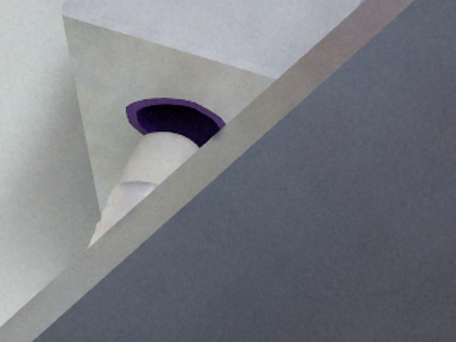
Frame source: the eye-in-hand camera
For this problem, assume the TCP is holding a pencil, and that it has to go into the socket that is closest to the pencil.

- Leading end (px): (175, 149)
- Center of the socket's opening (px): (183, 131)
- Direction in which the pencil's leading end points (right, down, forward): [0.37, -0.88, 0.29]

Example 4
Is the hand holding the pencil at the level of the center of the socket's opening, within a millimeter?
Yes
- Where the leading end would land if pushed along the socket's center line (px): (178, 143)

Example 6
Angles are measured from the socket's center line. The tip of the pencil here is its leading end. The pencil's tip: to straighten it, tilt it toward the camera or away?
Toward, by 2°.

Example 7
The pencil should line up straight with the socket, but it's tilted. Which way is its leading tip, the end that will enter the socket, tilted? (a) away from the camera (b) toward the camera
a

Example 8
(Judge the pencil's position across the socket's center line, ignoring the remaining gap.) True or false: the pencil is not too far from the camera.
False
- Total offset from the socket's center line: 2.6 mm
